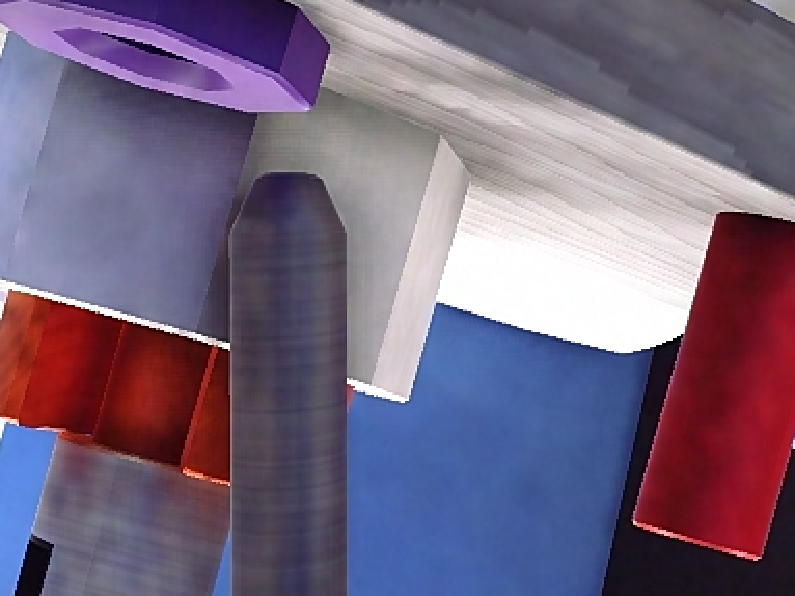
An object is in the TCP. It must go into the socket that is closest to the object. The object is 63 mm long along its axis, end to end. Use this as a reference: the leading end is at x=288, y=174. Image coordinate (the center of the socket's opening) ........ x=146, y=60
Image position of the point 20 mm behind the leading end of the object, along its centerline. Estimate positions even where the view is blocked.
x=289, y=509
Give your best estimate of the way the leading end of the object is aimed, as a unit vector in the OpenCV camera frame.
[0.00, -1.00, -0.06]
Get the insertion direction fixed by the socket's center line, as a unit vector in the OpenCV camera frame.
[0.27, -0.96, 0.03]
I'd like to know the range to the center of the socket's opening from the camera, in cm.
9.6 cm
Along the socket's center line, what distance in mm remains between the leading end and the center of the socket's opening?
3.3 mm
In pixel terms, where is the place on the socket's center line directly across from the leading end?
x=130, y=116
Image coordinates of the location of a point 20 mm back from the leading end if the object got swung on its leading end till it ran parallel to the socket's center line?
x=196, y=499
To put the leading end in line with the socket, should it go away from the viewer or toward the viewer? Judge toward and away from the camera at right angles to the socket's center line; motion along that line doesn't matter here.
toward
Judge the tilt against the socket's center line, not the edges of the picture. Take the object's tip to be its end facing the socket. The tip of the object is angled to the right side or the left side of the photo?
It is angled to the left side.
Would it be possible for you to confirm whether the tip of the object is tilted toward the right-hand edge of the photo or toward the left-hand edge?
It is tilted toward the left-hand edge.
